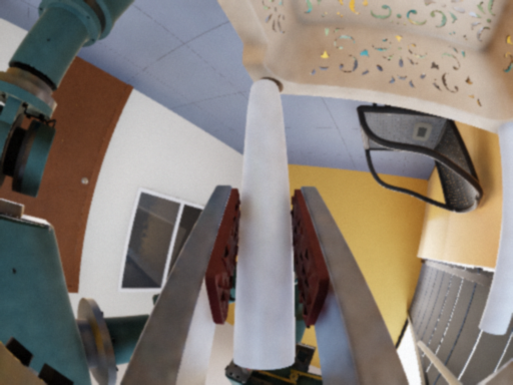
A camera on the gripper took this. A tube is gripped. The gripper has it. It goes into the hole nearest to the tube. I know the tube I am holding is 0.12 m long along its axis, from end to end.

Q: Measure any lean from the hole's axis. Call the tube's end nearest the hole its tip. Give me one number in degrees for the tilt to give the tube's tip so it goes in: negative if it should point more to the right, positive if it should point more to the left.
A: -10°
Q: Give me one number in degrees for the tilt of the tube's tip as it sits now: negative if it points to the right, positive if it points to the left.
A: +10°
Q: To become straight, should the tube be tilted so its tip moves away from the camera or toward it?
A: It should be tilted so its tip moves toward the camera.
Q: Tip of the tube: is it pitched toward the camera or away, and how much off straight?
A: Away, 24°
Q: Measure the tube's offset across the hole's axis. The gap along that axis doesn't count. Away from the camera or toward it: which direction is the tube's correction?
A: Away from the camera.
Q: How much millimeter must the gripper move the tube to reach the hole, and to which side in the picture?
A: 2.2 mm to the right
